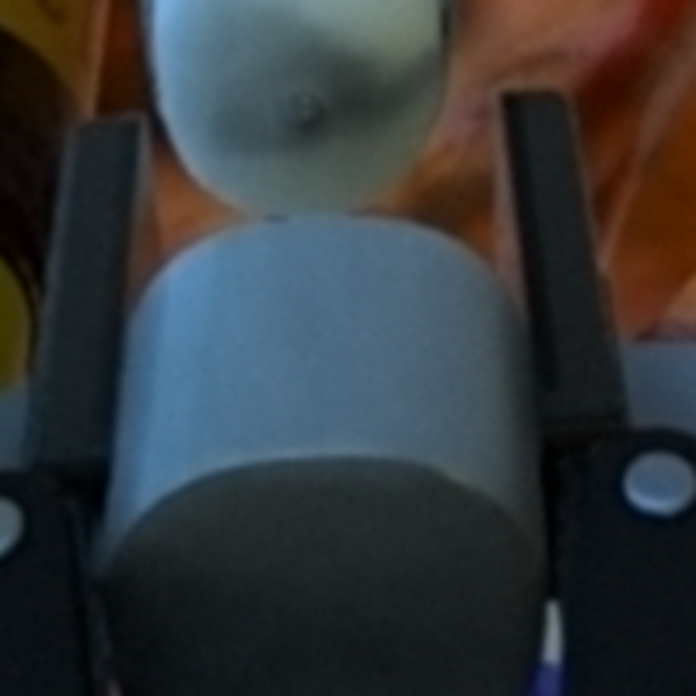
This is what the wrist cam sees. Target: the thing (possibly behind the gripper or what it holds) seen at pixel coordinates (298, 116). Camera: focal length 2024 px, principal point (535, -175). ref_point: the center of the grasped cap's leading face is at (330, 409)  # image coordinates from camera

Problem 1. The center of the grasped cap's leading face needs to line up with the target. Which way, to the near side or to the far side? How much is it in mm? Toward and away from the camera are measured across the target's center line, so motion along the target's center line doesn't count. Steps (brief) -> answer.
Leading end at (330, 409), target at (298, 116)
Gap along the axis ≈ 31.9 mm
Pushed straight on, it lands at (330, 130)
Its miss has a component of 14.0 px to the far side
Scale that way ≈ 8.08 px/mm
Offset = 14.0 / 8.08 = 1.7 mm
Final answer: 1.7 mm to the near side
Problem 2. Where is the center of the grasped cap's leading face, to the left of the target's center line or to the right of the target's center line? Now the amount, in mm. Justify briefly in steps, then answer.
Leading end at (330, 409), target at (298, 116)
Gap along the axis ≈ 31.9 mm
Pushed straight on, it lands at (330, 130)
Its miss has a component of 32.0 px right
Scale that way ≈ 10.99 px/mm
Offset = 32.0 / 10.99 = 2.9 mm
Final answer: 2.9 mm right
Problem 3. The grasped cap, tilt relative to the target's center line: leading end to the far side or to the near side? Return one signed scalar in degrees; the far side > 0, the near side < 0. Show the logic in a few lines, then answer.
Leading end at (330, 409)
20 mm back along its center line: (327, 639)
If it were straight, that would be at (331, 636)
The difference has a component of 3.0 px to the far side
At about 8.41 px/mm, that's 3.0 / 8.41 = 0.4 mm
Its back end leans asin(0.4 / 20) = 1° that way, so its leading end points to the near side
Final answer: -1
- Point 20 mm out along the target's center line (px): (295, 281)
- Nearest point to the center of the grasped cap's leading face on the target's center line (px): (293, 396)
